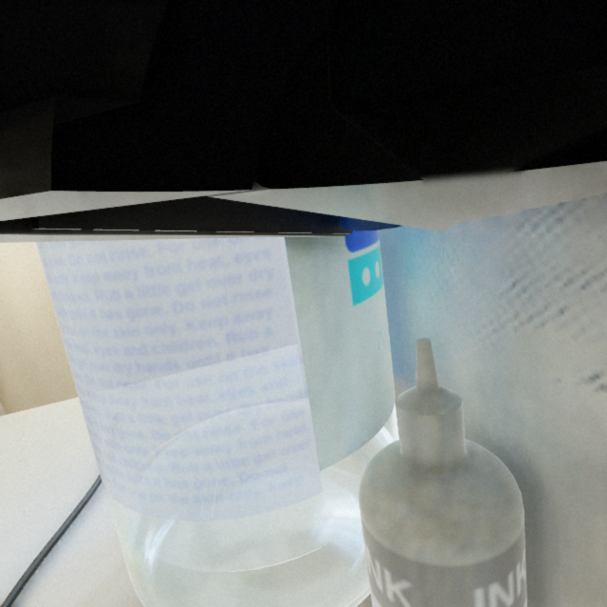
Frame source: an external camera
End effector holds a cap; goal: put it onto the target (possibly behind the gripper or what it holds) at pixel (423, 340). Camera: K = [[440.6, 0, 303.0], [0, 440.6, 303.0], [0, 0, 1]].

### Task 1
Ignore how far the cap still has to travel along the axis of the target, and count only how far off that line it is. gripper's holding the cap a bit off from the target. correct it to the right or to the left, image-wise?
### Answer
to the right

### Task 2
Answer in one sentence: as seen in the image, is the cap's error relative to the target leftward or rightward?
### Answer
Its error is leftward.

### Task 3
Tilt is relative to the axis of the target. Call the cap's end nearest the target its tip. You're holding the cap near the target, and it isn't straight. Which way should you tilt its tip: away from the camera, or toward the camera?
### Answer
toward

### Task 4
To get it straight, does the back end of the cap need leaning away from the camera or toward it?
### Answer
Away from the camera
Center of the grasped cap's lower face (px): (386, 216)
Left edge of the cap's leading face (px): (338, 223)
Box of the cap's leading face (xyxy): [338, 203, 437, 230]
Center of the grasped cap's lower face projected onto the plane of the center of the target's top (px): (398, 340)
